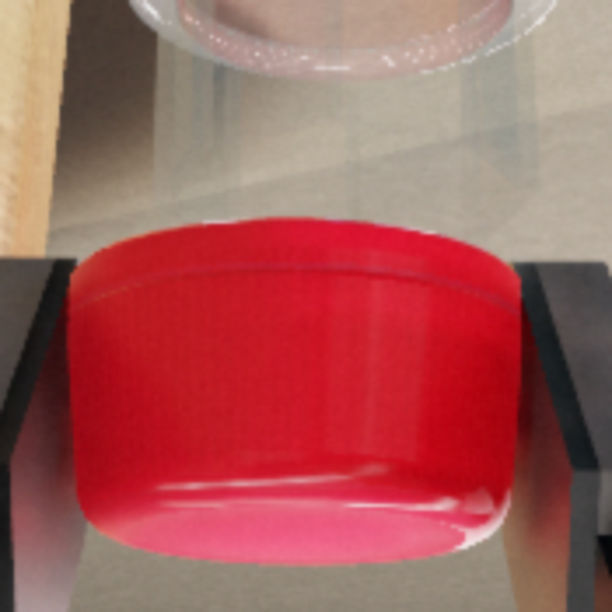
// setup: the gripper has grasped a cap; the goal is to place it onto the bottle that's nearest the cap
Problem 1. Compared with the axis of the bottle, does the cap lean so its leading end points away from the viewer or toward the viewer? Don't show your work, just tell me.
Toward
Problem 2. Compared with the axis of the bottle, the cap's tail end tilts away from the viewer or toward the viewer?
Away
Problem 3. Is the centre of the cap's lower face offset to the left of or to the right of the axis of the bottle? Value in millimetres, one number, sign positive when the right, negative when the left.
-4
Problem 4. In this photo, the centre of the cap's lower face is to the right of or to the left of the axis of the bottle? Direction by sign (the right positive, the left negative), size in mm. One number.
-4
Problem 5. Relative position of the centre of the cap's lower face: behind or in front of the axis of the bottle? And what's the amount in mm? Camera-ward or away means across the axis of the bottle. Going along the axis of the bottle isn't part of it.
7 mm behind
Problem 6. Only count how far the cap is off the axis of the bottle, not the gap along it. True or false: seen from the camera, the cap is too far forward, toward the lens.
False
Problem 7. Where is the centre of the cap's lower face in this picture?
(294, 283)
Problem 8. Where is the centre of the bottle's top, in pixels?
(344, 196)
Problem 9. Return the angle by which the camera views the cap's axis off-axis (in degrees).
74
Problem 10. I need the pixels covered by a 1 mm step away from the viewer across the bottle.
5.8
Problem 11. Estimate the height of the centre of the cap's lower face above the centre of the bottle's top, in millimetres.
4
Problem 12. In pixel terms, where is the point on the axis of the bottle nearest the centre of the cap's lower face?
(345, 247)
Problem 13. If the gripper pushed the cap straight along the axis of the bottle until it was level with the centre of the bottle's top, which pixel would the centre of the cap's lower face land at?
(294, 234)
